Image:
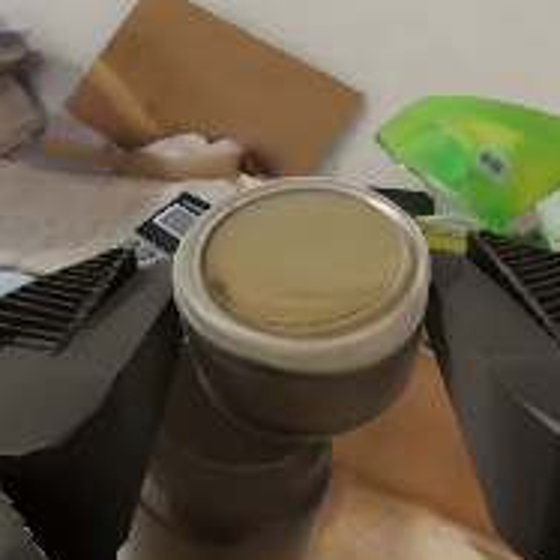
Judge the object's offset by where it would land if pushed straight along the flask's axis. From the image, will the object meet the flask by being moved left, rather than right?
Yes

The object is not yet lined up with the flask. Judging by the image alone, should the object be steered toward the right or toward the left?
Toward the left

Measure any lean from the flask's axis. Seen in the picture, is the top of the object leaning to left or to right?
left

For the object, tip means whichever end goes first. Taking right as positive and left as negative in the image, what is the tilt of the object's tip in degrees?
11°

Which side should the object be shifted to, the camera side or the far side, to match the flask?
The camera side, 10.2 mm.

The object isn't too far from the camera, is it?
Yes, it is.

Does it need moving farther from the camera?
No.

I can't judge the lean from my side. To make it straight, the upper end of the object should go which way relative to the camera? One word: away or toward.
away
